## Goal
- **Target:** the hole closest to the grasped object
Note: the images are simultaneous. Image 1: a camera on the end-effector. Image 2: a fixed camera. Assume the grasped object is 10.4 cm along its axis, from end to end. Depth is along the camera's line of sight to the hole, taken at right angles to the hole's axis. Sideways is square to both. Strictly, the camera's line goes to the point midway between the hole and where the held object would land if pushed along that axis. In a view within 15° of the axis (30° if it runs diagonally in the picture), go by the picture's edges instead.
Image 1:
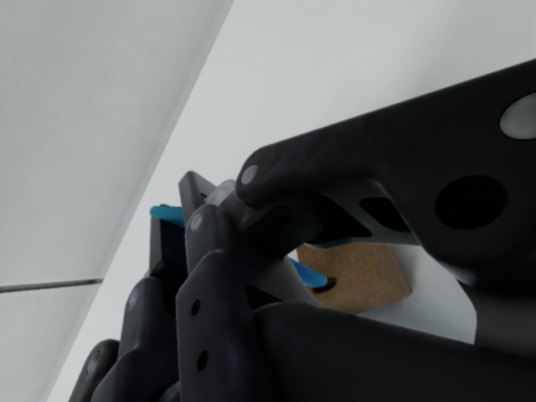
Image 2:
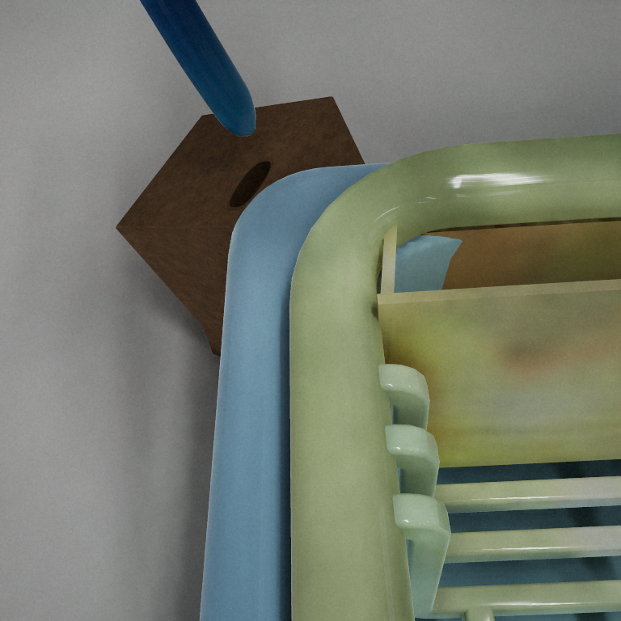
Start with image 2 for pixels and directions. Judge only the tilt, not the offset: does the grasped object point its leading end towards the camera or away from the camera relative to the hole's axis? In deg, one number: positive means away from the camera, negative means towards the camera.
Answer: 0
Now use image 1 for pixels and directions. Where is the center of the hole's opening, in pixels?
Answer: (324, 285)
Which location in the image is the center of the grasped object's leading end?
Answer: (323, 284)
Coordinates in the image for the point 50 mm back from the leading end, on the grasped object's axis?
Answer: (264, 255)
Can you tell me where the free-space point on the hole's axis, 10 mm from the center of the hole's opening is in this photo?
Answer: (315, 280)
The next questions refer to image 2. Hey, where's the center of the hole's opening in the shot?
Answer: (250, 183)
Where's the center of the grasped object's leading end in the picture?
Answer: (250, 131)
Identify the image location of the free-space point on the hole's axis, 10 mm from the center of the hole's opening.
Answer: (229, 150)
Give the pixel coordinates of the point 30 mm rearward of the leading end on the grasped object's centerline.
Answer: (175, 9)
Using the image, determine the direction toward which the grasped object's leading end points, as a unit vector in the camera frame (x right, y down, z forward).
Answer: [0.43, 0.61, 0.66]
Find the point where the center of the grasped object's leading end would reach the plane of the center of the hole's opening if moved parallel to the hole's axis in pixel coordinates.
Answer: (273, 169)
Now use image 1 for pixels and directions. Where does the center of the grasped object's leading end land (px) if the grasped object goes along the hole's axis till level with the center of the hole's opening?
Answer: (333, 289)
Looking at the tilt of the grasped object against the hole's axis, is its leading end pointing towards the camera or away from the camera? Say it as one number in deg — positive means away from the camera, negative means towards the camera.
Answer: 0
